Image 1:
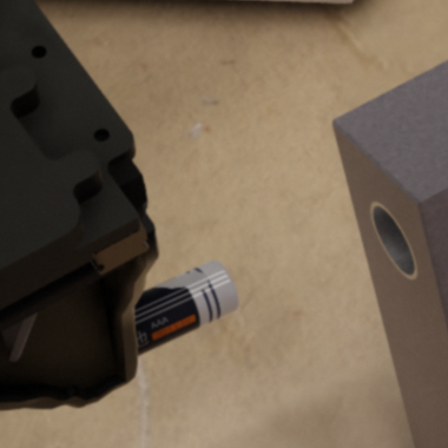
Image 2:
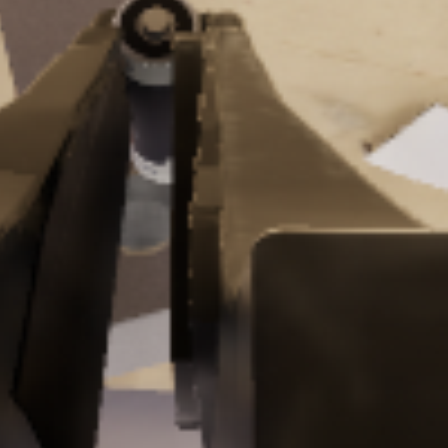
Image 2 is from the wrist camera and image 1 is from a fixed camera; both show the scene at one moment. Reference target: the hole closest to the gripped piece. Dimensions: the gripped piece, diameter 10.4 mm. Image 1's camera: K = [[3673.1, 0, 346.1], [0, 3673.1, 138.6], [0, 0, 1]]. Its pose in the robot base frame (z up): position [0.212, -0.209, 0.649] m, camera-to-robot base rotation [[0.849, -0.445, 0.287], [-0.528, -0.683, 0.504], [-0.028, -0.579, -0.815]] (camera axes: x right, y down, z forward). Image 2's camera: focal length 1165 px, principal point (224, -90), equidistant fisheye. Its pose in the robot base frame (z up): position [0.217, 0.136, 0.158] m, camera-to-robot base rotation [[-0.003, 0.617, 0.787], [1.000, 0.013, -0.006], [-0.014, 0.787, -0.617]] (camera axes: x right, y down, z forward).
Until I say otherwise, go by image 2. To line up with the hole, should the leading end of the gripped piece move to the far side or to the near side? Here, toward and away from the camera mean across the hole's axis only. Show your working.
Image 2: leading end at (166, 152), hole at (139, 211)
Image 1: leading end at (226, 284), hole at (393, 240)
Let g be the gap along the axis, d the offset away from image 2's camera, and s the offset to the right in image 2
s ≈ 5.6 mm
In image 2 it looks 8.3 mm out along the axis: 0.4 g + 0.92 d - 0.03 s = 8.3
In image 1 it looks 31.0 mm out along the axis: 0.96 g + 0.22 d + 0.18 s = 31.0
Solving: g = 32.4 mm, d = -4.9 mm
Answer: Far side

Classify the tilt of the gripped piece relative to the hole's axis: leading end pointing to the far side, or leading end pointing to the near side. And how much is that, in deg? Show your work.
Leading end at (166, 152)
30 mm back along its center line: (159, 68)
If it were straight, that would be at (157, 49)
The difference has a component of 18.5 px to the near side
At about 6.69 px/mm, that's 18.5 / 6.69 = 2.8 mm
Its rear end leans asin(2.8 / 30) = 5° that way, so its leading end points to the far side
Answer: 5 degrees to the far side
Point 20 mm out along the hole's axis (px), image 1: (302, 289)
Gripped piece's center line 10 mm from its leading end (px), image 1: (179, 305)
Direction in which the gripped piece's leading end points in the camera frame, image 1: [0.85, -0.38, 0.35]
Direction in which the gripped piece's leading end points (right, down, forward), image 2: [-0.01, 0.54, 0.84]
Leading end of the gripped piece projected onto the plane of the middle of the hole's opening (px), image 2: (174, 233)
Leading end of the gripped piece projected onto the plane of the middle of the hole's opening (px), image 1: (375, 205)
